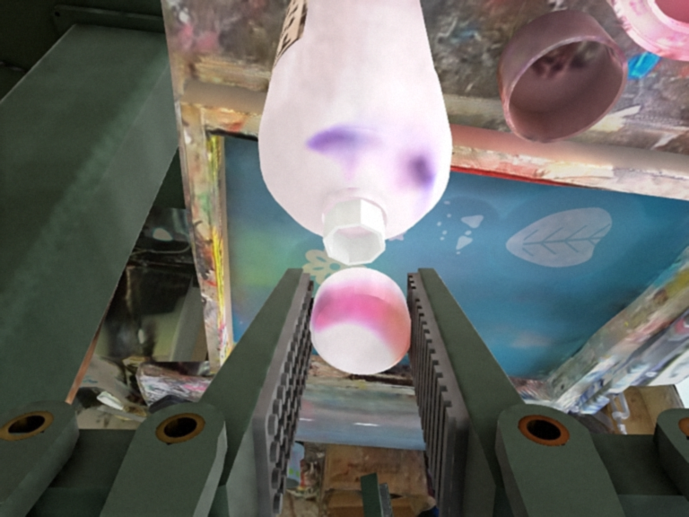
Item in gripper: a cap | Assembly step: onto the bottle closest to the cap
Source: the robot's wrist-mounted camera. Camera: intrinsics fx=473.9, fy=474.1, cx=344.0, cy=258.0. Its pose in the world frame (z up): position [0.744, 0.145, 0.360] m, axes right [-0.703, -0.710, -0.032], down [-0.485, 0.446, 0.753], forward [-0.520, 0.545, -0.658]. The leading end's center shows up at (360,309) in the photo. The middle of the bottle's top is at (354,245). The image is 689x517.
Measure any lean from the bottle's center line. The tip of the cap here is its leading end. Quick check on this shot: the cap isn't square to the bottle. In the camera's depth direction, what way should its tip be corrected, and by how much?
Toward the camera, 29.7°
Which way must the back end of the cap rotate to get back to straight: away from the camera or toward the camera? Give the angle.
Away from the camera, 29.7°
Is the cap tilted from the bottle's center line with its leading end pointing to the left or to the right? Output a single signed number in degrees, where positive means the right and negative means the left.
-0.1
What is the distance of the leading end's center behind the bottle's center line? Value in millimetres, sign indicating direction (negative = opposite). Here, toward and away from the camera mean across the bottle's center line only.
-9.0
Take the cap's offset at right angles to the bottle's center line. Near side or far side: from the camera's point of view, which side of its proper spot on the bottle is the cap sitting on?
Near side
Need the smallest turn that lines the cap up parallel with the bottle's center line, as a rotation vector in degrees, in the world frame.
[-21, -21, 0]
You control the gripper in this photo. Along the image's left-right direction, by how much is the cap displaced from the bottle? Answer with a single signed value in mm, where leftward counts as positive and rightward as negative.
-2.4 mm
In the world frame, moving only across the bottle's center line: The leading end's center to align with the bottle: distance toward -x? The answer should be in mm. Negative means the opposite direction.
4.7
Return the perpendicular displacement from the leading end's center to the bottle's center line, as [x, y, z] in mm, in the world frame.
[-4.7, 8.0, 0.0]
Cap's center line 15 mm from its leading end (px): (360,334)
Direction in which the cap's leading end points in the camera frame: [0.03, -0.33, 0.94]
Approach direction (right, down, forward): [0.03, -0.75, 0.66]
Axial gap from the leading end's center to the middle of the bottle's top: 34.1 mm
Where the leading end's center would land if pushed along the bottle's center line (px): (361,227)
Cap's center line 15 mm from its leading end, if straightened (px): (359,354)
